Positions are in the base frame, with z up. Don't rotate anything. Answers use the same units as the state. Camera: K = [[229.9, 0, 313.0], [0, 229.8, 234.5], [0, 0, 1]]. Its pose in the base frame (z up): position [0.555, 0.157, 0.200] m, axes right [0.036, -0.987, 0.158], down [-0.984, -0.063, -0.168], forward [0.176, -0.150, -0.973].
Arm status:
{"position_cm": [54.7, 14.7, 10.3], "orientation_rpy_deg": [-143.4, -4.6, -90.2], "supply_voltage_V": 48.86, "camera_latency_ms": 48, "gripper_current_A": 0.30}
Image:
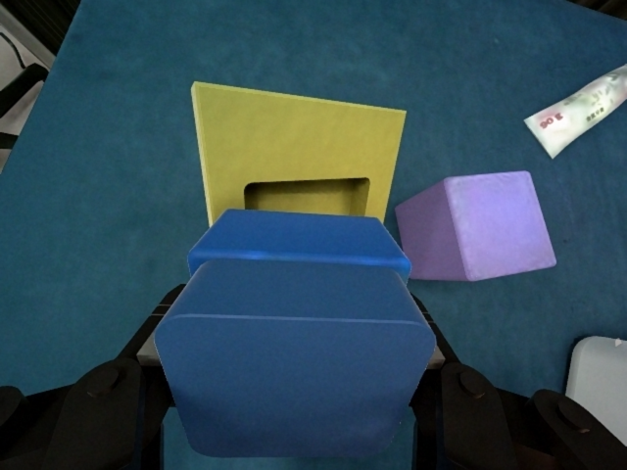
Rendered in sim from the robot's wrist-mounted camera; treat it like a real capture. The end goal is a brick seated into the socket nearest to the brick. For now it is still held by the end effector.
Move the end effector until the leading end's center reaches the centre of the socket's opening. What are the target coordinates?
[56.4, 14.1, 9.2]

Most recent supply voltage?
48.86 V

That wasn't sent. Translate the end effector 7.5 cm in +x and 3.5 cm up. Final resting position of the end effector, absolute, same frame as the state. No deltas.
[62.2, 14.7, 13.8]
